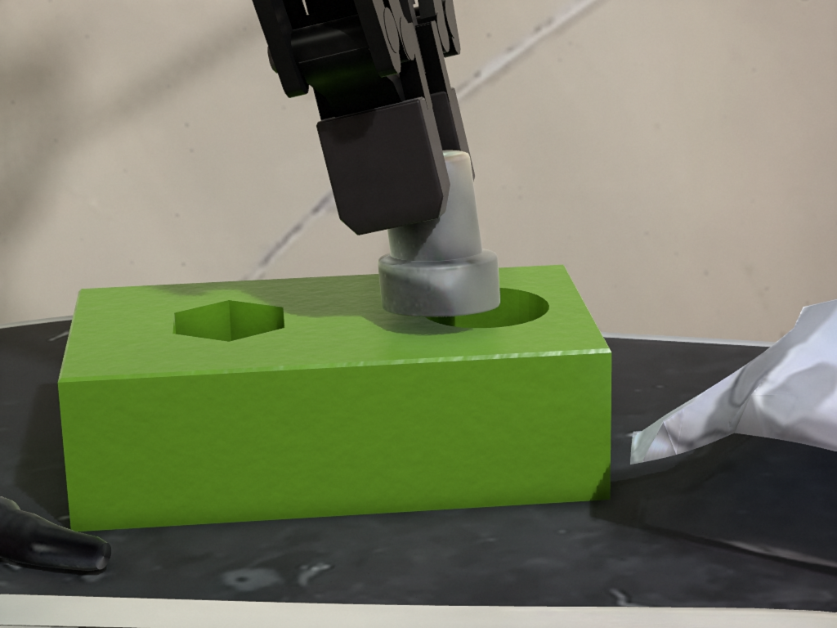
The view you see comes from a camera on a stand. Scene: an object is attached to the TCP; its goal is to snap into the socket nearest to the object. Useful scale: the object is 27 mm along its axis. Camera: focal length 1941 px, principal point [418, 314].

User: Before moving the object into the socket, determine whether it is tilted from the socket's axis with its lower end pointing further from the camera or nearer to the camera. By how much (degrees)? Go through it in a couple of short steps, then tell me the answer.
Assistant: If it were straight, the object would be seen about 71° from end-on
It's seen about 80° from end-on
Its back end leans 80 - 71 = 9° further from the camera, so its lower end points nearer to the camera
Answer: Nearer, 9°
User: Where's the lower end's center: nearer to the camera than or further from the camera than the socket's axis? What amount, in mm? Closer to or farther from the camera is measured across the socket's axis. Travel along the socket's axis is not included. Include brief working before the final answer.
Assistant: Lower end at [440, 306], socket at [484, 306]
Gap along the axis ≈ 2.8 mm
Pushed straight in, it lands at [441, 322]
Its miss has a component of 14.5 px nearer to the camera
Scale that way ≈ 1.87 px/mm
Offset = 14.5 / 1.87 = 7.8 mm
Answer: Nearer, 7.8 mm
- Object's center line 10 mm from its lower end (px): [438, 249]
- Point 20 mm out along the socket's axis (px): [482, 198]
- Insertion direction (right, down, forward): [0.02, 0.94, 0.33]
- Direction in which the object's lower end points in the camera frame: [0.04, 0.98, 0.18]
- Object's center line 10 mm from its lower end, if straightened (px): [439, 251]
